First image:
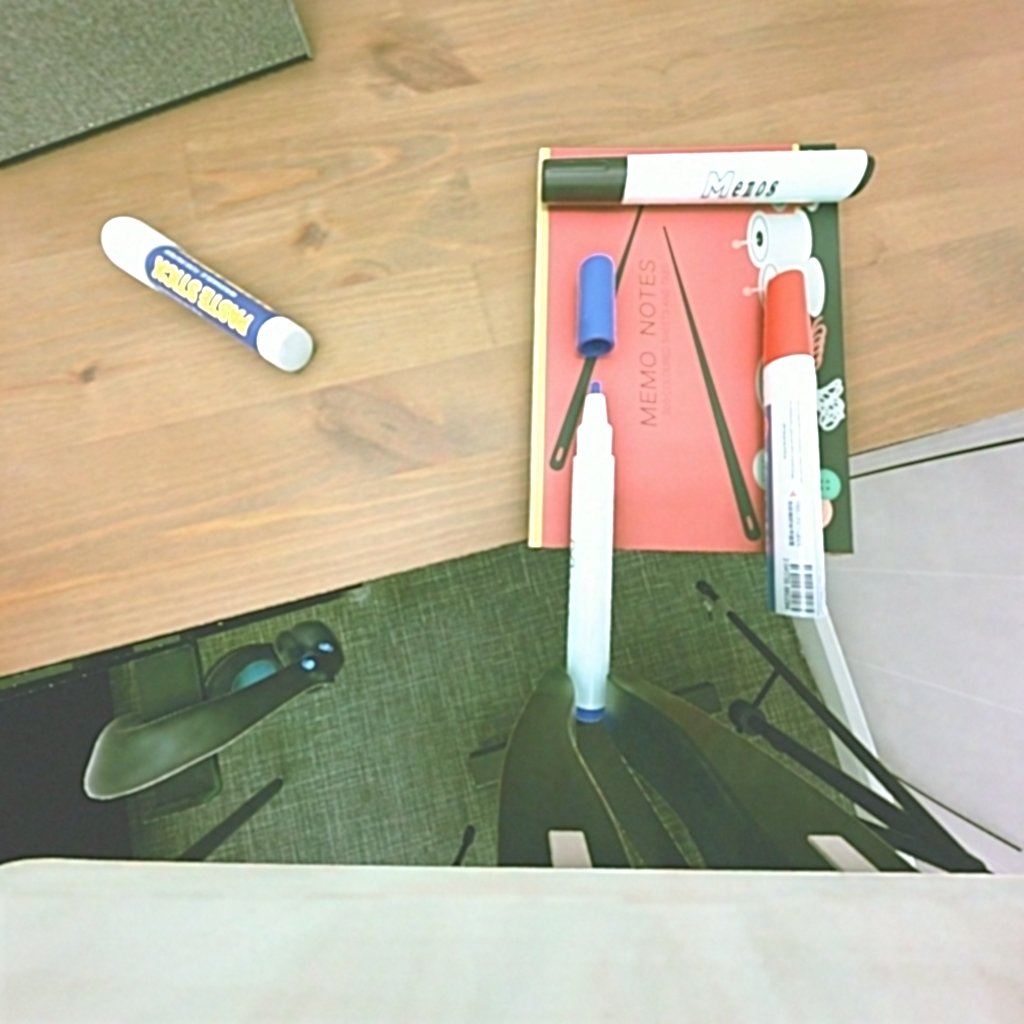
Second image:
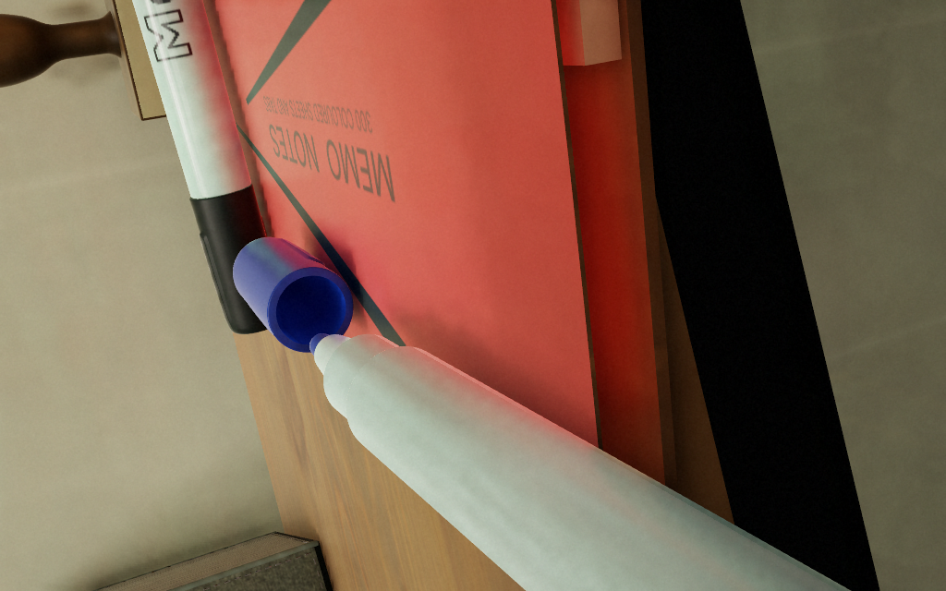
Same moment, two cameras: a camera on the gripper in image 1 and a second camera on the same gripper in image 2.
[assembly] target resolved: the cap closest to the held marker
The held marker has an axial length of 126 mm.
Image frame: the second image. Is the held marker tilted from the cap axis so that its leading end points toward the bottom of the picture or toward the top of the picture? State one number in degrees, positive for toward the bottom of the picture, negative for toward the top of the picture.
0.6

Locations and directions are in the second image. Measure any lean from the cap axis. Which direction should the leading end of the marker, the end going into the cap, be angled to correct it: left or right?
right

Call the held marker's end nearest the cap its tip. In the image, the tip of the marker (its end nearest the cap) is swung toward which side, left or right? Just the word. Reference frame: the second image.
left

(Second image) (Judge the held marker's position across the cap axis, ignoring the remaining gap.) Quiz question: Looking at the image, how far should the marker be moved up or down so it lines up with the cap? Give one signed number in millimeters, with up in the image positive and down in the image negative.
+1 mm

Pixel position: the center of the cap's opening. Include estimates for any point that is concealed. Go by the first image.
(595, 347)

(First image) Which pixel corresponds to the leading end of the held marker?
(595, 382)

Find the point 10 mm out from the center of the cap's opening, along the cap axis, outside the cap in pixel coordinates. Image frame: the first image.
(595, 371)

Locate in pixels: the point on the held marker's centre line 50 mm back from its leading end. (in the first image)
(591, 512)

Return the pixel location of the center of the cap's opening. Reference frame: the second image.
(311, 310)

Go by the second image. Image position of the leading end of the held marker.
(319, 343)

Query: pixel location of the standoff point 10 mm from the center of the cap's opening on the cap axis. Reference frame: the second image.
(327, 325)

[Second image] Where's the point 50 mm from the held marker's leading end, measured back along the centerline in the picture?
(478, 457)

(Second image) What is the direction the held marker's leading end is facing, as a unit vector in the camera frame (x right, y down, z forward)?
[-0.49, -0.20, 0.85]

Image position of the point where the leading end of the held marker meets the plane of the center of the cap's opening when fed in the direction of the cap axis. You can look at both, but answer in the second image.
(294, 318)

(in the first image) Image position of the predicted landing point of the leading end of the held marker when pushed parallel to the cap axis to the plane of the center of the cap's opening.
(596, 343)
